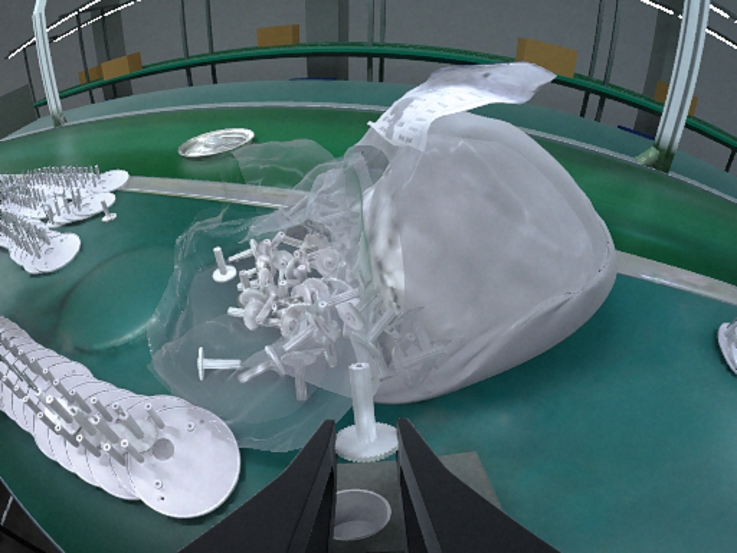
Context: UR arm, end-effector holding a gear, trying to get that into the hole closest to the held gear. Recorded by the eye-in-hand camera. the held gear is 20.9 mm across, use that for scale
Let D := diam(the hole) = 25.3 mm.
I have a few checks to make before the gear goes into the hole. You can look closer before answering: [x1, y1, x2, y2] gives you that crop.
[250, 263, 540, 553]
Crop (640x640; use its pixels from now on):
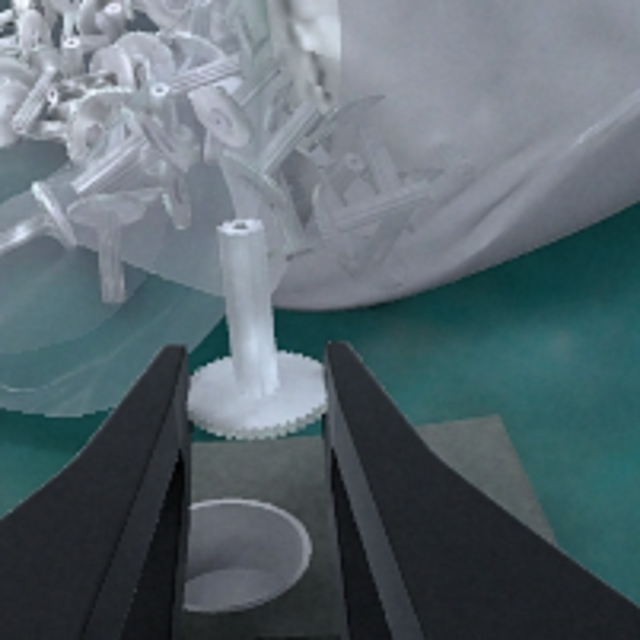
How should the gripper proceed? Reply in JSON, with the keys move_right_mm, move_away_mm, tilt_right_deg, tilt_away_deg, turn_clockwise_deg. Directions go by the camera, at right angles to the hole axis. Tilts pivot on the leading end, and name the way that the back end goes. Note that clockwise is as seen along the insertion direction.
{"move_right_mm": -8.2, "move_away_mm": 0.4, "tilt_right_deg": 0, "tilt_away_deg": 1, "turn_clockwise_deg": 0}
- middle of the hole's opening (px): (222, 551)
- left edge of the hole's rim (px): (141, 558)
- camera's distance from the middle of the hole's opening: 13.1 cm
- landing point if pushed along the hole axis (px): (275, 547)
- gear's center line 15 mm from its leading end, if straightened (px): (249, 311)
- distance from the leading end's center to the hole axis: 0.82 cm
